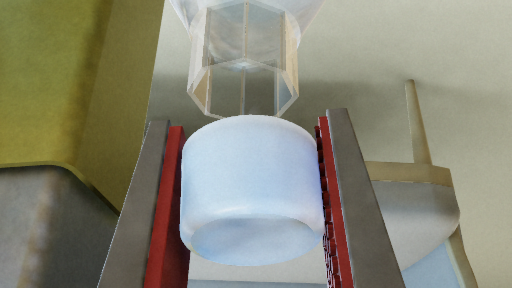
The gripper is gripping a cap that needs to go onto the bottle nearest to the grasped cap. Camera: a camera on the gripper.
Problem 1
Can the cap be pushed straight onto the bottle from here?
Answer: No. Tilt the cap's tail end 3° to the left and 4° away from the viewer, pivoting on its leading end. Move the cap 2.2 mm to the left and 6.4 mm toward the viewer. Then slide it straight on.
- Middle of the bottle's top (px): (243, 94)
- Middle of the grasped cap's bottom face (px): (249, 153)
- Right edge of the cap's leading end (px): (316, 153)
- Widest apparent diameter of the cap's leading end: 135 px
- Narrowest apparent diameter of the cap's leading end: 75 px
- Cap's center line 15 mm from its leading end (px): (252, 210)
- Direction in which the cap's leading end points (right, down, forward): [-0.04, -0.82, 0.57]
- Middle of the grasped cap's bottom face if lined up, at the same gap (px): (241, 139)
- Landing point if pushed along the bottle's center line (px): (251, 110)
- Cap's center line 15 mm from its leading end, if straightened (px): (247, 212)
